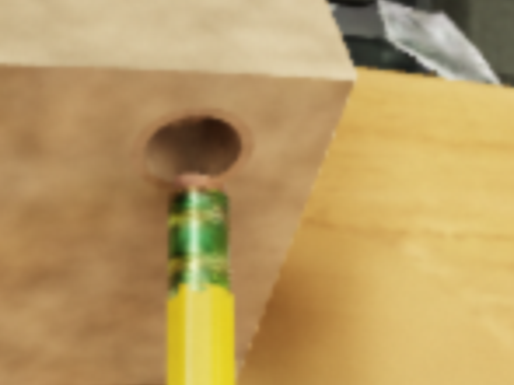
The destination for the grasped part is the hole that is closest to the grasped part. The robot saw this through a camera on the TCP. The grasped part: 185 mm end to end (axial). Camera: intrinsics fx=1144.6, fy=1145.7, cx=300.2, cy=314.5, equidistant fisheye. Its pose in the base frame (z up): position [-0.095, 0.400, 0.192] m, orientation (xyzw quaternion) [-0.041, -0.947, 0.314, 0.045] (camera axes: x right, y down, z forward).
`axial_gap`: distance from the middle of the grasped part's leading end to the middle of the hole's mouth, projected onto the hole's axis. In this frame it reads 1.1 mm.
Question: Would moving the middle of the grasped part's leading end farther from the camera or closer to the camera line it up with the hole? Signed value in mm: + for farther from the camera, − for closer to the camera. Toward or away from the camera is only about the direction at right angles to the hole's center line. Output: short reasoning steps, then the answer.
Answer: Leading end at (199, 175), hole at (192, 151)
Gap along the axis ≈ 1.1 mm
Pushed straight in, it lands at (197, 170)
Its miss has a component of 19.7 px farther from the camera
Scale that way ≈ 4.95 px/mm
Offset = 19.7 / 4.95 = 4.0 mm
Final answer: -4.0

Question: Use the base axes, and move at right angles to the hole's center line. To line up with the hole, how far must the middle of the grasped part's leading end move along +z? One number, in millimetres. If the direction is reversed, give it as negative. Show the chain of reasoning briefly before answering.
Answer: Move right ≈ 0.0 mm, along [-0.98, -0.13, 0.16]
Move farther from the camera ≈ -4.0 mm, along [-0.16, -0.02, -0.99]
z: 0.0 × 0.16 + -4.0 × -0.99 = 4.0 mm
Final answer: 4.0

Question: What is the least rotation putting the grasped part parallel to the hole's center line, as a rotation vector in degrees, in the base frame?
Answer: [14, 2, 10]

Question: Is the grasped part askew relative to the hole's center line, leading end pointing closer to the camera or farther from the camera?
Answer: closer

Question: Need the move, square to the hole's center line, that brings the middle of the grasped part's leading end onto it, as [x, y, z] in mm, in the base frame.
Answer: [0.6, 0.1, 3.9]

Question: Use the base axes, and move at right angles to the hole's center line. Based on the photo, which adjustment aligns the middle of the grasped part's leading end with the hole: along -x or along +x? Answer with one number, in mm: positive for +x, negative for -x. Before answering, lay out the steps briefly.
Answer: Move right ≈ 0.0 mm, along [-0.98, -0.13, 0.16]
Move farther from the camera ≈ -4.0 mm, along [-0.16, -0.02, -0.99]
x: 0.0 × -0.98 + -4.0 × -0.16 = 0.6 mm
Final answer: 0.6
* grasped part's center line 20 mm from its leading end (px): (199, 307)
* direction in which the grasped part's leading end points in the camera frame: [-0.04, -0.92, 0.39]
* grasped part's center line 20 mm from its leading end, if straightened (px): (227, 286)
